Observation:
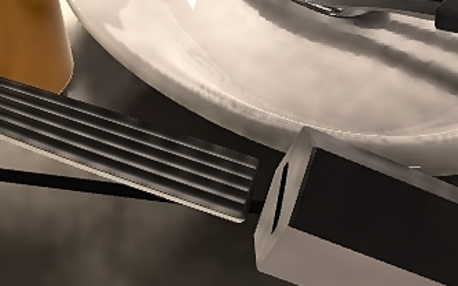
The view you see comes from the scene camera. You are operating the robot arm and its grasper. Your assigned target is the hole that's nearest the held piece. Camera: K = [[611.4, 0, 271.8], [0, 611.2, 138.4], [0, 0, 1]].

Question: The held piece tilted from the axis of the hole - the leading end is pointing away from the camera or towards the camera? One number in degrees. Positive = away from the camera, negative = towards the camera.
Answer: -6
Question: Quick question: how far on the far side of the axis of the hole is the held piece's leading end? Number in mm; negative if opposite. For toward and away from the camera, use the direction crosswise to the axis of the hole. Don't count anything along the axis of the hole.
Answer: 1.2
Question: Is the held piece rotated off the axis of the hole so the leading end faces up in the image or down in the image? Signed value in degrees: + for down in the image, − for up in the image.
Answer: -3
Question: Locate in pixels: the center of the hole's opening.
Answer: [281, 194]
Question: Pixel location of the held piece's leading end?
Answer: [254, 190]
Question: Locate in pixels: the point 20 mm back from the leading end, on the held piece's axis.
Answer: [142, 153]
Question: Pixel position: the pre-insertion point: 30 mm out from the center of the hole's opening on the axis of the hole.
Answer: [113, 130]
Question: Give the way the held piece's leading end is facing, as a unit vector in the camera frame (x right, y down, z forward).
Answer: [0.95, 0.32, 0.06]
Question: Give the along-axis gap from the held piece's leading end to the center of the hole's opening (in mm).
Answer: 4.4 mm
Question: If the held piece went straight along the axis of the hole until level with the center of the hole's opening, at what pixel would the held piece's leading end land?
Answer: [277, 199]
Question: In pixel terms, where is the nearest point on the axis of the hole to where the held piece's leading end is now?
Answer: [257, 185]
